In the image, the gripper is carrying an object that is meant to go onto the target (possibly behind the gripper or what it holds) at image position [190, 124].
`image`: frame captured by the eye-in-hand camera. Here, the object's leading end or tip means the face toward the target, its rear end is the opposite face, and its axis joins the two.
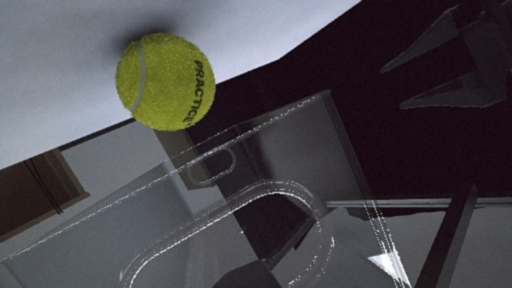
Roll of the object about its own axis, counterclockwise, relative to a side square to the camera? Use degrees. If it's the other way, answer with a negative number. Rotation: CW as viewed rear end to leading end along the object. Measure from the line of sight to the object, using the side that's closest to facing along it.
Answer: 3
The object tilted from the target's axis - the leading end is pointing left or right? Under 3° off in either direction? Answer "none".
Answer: none
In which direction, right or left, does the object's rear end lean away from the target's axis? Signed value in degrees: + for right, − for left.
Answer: -1
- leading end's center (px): [195, 147]
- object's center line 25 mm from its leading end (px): [212, 178]
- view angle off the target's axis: 87°
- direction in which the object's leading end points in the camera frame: [-0.46, -0.88, -0.11]
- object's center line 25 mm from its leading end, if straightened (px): [212, 178]
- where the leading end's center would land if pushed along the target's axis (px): [184, 127]
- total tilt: 1°
